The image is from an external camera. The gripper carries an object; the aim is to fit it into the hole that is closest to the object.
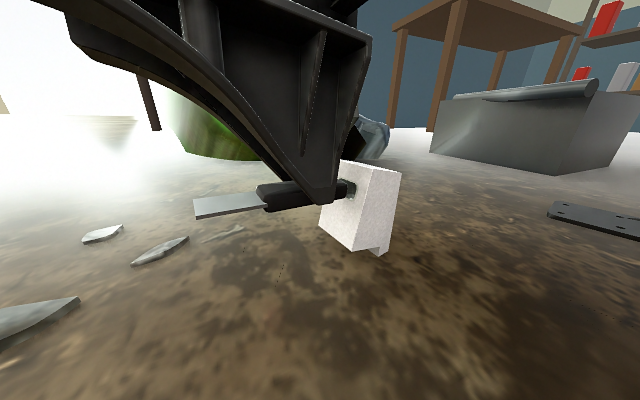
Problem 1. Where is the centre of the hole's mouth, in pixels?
(345, 188)
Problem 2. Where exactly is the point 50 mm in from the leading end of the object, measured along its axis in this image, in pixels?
(270, 197)
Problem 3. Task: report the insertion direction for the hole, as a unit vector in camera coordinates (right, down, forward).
[0.82, 0.02, 0.57]
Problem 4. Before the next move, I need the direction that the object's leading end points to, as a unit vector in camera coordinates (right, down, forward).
[0.84, -0.16, 0.52]
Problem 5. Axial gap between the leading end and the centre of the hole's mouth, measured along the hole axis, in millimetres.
7.6 mm
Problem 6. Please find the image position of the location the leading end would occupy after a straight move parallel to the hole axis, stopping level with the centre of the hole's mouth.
(348, 187)
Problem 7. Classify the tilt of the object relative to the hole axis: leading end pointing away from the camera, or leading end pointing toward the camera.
toward
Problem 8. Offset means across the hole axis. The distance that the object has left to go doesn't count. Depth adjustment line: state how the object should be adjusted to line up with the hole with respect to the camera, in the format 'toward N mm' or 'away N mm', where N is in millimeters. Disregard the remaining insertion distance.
away 2.9 mm
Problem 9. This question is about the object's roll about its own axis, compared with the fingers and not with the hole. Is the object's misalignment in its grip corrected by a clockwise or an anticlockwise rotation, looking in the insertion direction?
Anticlockwise
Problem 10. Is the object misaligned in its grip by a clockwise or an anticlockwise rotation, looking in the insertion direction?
Clockwise
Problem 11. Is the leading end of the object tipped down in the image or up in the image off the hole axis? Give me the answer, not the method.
up
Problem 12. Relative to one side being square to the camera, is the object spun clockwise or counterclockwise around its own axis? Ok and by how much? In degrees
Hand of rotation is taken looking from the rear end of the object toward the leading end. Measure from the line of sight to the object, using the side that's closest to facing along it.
clockwise, 26.0°
